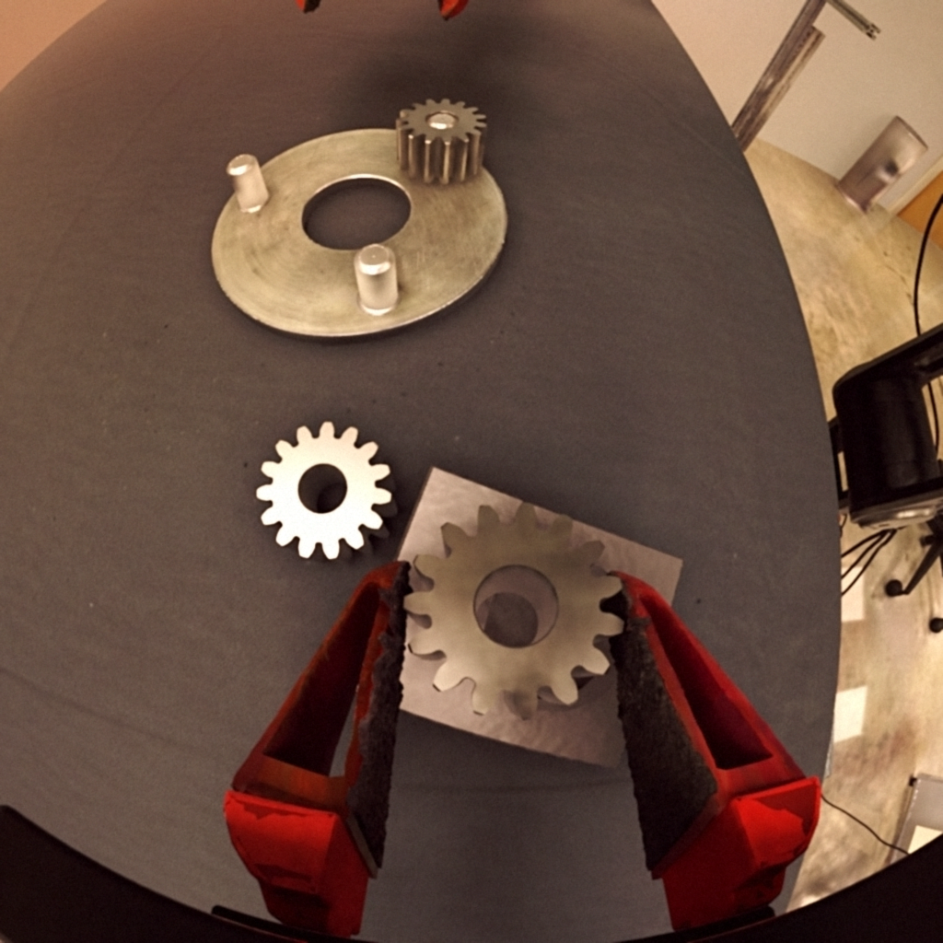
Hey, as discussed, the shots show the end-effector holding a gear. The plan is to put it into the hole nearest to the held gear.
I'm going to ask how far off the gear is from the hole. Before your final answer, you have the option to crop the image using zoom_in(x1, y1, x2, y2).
zoom_in(210, 340, 710, 840)
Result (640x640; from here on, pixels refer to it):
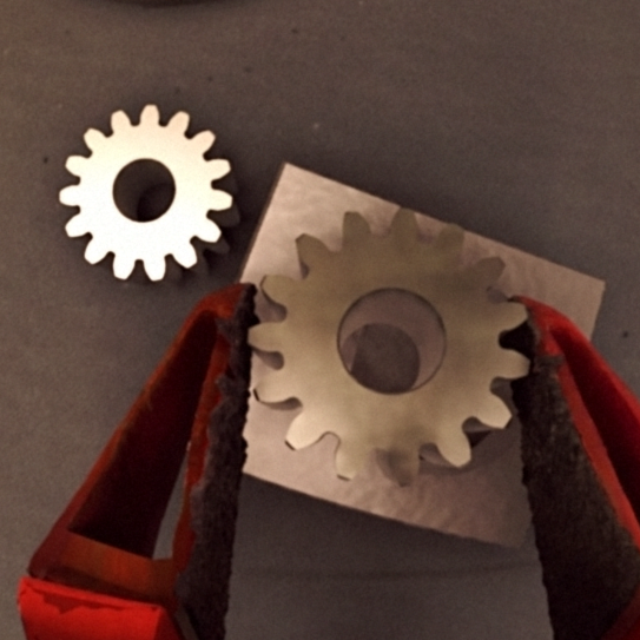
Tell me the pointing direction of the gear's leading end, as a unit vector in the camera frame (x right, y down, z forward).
[-0.01, 0.44, 0.90]
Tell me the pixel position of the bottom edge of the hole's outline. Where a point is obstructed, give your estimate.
[450, 475]
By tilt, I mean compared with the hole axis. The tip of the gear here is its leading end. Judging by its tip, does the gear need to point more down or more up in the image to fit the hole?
up
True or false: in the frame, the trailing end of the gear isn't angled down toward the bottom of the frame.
True
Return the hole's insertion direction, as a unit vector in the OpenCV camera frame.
[-0.09, 0.25, 0.96]
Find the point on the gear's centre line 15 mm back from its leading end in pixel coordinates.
[386, 351]
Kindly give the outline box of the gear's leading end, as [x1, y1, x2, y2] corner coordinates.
[264, 255, 489, 475]
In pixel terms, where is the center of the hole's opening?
[451, 378]
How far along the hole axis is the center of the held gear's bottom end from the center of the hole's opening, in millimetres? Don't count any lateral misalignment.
14 mm
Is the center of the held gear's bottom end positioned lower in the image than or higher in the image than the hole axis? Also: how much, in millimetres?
5 mm higher
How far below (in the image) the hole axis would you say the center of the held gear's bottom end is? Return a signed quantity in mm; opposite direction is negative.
-5
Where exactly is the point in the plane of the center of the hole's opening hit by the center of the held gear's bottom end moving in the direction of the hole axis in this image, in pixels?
[367, 358]
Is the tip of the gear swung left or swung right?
It's swung right.
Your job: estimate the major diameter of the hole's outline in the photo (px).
200
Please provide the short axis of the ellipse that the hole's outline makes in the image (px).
189
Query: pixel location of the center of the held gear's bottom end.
[378, 363]
